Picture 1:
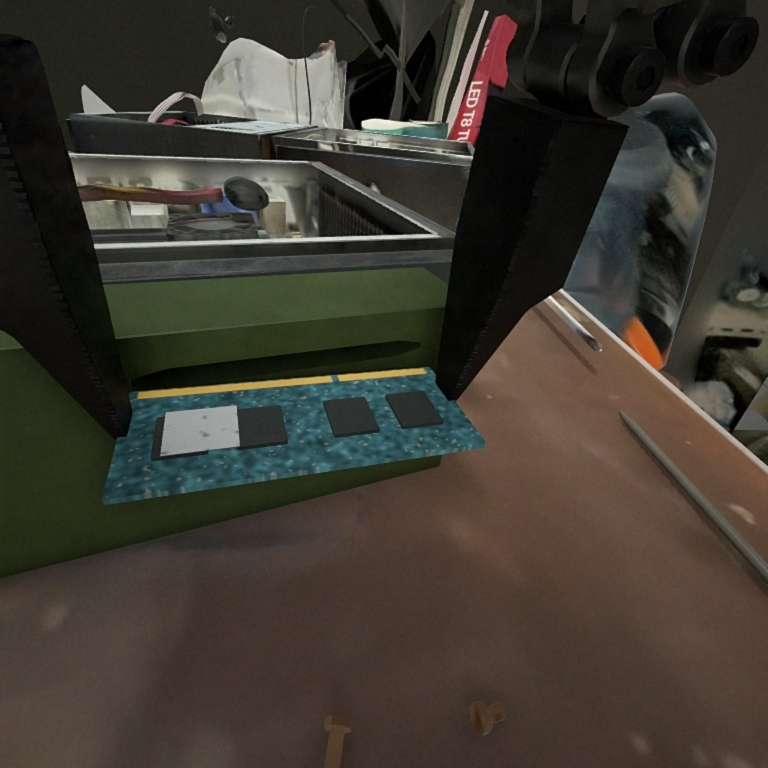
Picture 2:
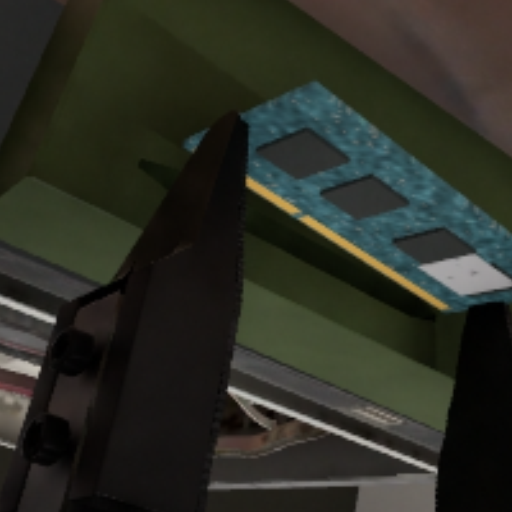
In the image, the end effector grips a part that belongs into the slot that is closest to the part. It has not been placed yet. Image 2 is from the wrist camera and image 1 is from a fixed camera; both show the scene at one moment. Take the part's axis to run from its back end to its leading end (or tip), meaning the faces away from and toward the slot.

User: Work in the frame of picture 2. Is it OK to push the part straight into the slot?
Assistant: Not yet. Tilt the part's back end 4° up in the image and 5° closer to the camera, pivoting on its leading end. Shift the part 2 mm closer to the camera. Then push it straight in.
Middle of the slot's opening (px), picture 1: [293, 361]
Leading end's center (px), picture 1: [294, 380]
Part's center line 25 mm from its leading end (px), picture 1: [314, 451]
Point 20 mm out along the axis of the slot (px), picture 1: [318, 408]
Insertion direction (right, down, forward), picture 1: [-0.41, -0.52, 0.75]
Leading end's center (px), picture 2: [330, 237]
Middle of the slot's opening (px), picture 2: [303, 248]
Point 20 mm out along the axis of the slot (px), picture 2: [376, 222]
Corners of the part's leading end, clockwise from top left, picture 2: [183, 139], [445, 308], [445, 313], [181, 145]
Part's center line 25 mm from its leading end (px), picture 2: [440, 207]
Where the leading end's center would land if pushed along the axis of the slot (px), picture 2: [311, 244]
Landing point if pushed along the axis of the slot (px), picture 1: [288, 367]
